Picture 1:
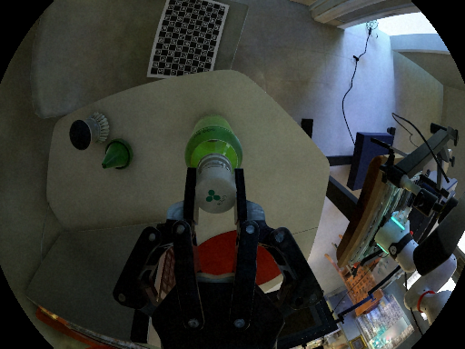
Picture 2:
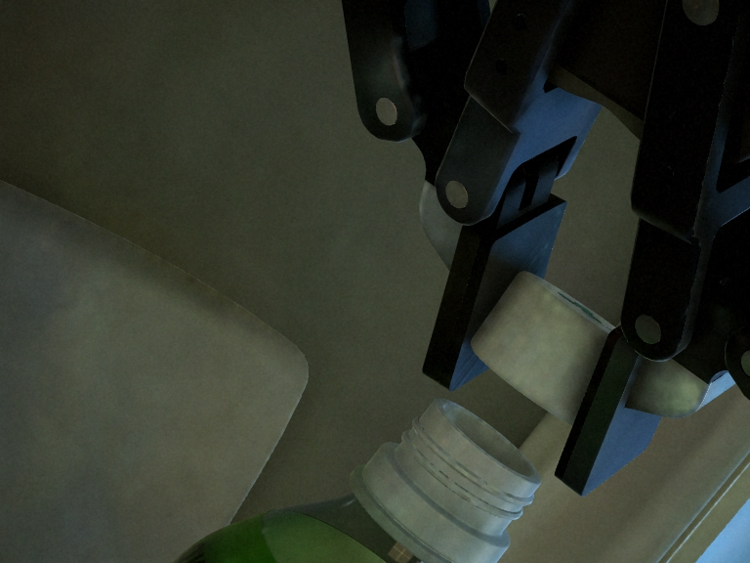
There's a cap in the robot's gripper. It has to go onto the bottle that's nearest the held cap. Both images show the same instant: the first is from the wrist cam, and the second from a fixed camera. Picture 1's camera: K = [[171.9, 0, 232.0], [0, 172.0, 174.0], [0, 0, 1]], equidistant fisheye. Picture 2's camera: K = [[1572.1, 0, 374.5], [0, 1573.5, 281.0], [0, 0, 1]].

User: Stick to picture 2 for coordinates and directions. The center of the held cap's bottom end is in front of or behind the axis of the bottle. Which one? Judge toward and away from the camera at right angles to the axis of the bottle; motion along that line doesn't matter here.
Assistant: Behind

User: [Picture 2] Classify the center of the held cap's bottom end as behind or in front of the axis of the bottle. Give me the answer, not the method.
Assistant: Behind

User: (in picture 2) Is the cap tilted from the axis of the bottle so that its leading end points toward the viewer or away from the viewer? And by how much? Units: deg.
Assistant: 1° toward

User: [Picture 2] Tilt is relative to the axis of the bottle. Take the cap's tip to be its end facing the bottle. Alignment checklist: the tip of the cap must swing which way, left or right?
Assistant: left

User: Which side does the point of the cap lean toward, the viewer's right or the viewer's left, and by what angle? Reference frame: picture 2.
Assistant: The viewer's right, 3°

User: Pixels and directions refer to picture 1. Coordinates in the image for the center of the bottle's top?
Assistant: x=215, y=179

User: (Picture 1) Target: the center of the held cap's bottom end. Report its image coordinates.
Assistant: x=216, y=184

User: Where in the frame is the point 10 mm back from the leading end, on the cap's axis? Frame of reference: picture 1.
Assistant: x=215, y=191

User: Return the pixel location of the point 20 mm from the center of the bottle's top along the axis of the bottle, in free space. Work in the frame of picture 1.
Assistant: x=216, y=192

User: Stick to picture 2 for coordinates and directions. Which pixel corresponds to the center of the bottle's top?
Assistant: x=488, y=439

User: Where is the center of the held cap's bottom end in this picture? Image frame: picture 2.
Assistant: x=534, y=390

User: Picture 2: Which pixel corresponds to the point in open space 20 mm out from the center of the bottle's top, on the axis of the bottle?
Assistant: x=555, y=354

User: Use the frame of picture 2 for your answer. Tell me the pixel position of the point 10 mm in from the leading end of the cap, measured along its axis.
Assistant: x=565, y=346

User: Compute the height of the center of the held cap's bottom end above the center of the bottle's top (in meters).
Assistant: 0.0121

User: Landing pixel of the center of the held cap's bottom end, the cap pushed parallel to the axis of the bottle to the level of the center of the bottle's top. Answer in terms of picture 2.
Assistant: x=494, y=441

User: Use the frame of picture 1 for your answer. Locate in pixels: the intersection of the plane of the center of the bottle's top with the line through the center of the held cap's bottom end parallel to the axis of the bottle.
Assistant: x=215, y=177

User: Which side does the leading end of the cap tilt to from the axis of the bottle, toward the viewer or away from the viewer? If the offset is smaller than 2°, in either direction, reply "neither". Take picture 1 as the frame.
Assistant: neither

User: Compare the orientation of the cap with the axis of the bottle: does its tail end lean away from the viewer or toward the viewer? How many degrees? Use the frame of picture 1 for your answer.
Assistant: 1° toward
